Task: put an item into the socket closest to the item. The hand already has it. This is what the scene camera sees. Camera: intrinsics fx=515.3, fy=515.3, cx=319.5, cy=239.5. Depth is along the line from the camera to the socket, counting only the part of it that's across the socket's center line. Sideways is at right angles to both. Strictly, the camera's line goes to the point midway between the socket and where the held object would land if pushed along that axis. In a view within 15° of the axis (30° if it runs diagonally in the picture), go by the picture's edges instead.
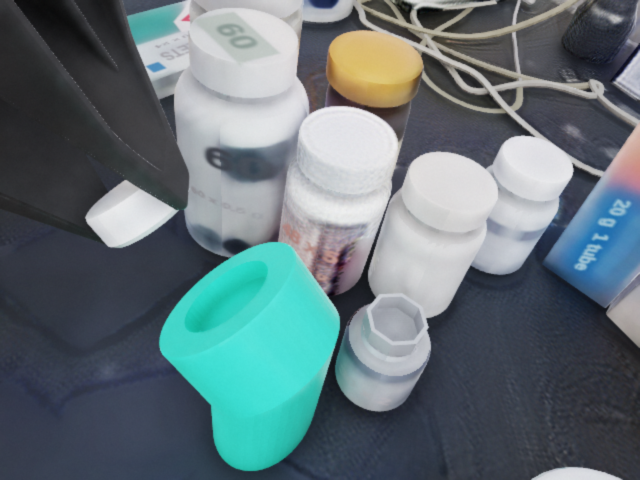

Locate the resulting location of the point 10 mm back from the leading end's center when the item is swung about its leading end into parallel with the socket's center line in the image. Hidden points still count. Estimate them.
(128, 191)
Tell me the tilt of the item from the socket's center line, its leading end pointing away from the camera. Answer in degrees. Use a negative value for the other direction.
0.5
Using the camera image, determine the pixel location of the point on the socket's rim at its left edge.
(185, 327)
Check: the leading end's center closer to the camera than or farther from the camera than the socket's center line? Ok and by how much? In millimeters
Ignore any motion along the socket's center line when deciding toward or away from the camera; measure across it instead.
farther, 4 mm
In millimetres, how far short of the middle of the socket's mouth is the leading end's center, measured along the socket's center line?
30 mm
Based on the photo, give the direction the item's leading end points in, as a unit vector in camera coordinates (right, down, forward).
[0.50, 0.76, 0.42]
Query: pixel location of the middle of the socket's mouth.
(225, 294)
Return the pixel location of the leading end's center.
(152, 219)
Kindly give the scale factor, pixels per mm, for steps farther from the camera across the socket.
1.3
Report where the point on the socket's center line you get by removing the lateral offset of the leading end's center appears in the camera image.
(161, 216)
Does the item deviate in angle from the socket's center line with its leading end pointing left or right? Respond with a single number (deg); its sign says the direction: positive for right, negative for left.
-0.8
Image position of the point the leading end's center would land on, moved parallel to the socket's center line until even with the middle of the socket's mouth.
(215, 295)
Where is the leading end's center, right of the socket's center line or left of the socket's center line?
left
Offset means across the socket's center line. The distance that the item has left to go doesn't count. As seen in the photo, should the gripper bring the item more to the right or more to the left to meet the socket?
It should bring it more to the right.
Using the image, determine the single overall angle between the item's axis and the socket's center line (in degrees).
1.0 degrees
